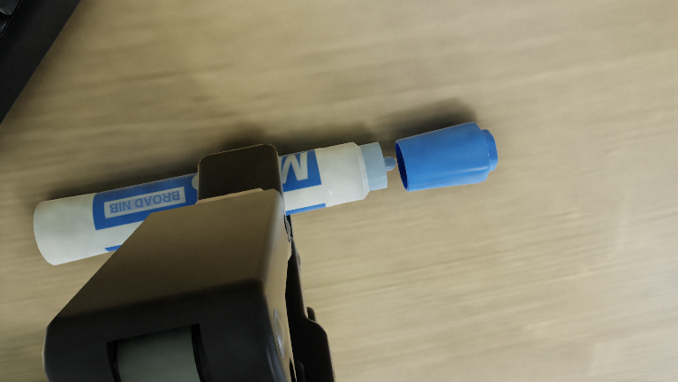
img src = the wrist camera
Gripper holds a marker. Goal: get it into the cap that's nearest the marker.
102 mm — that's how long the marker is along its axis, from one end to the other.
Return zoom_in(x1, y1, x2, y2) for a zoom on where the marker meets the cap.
zoom_in(270, 70, 440, 240)
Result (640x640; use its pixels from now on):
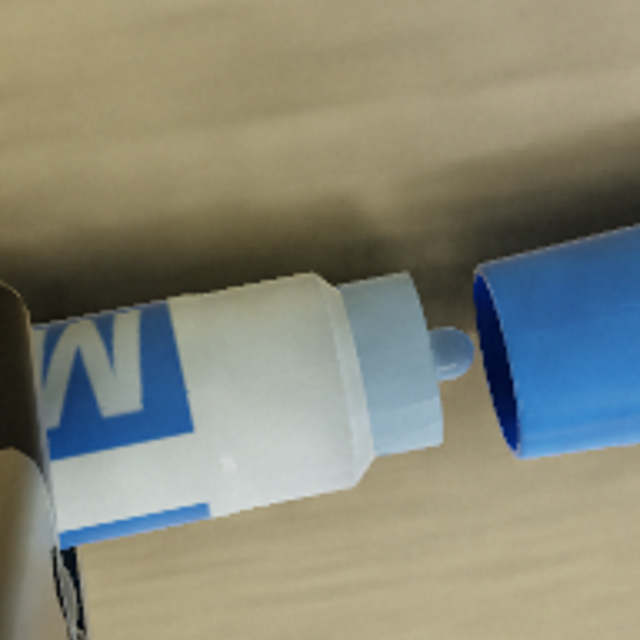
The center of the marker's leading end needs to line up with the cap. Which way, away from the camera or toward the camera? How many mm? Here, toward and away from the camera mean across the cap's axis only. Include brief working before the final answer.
Leading end at x=473, y=347, cap at x=496, y=362
Gap along the axis ≈ 1.5 mm
Pushed straight in, it lands at x=492, y=343
Its miss has a component of 0.1 px toward the camera
Scale that way ≈ 1.91 px/mm
Offset = 0.1 / 1.91 = 0.1 mm
=> away, 0.1 mm
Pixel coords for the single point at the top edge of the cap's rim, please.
x=478, y=273
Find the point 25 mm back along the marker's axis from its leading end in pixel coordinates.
x=158, y=410
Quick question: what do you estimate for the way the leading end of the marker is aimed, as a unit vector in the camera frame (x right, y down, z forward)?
[0.98, -0.20, 0.04]
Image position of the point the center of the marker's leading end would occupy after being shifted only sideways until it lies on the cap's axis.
x=477, y=366
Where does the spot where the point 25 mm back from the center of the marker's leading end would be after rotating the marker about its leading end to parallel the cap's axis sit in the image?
x=158, y=412
